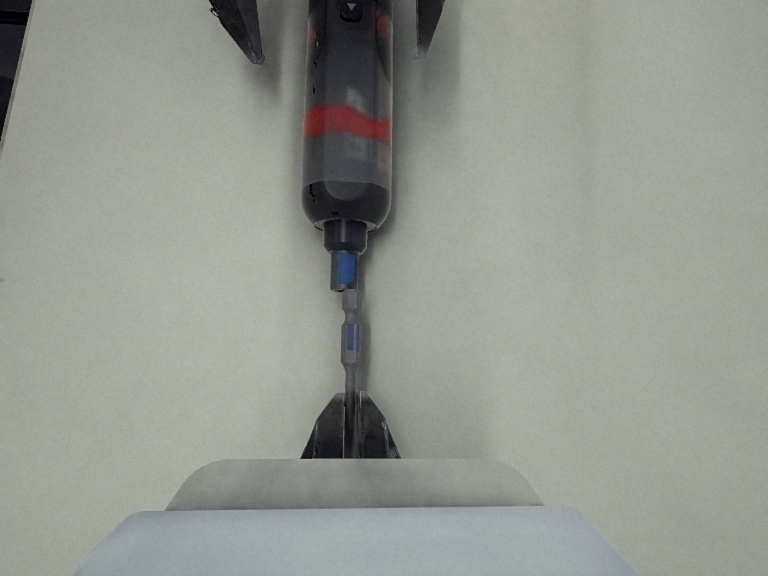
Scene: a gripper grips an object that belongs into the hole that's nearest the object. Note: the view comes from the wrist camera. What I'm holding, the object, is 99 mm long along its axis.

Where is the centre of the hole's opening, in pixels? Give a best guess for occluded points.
(344,291)
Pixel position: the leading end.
(352,290)
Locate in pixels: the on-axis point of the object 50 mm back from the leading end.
(349,436)
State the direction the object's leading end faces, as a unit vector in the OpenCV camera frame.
[0.01, -0.98, 0.18]
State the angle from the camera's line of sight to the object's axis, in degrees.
80°
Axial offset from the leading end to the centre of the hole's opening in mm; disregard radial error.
0 mm
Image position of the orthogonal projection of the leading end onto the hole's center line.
(343,292)
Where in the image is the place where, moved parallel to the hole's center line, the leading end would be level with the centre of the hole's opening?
(352,289)
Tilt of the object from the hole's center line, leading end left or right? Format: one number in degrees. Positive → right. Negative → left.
0
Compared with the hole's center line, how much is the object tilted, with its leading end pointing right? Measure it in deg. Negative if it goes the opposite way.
0
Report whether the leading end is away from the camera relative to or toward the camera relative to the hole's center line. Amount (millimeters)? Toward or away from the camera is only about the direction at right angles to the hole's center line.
Hard to tell from this view: probably between 18 mm toward and 4 mm toward. A closer look or another angle would help.
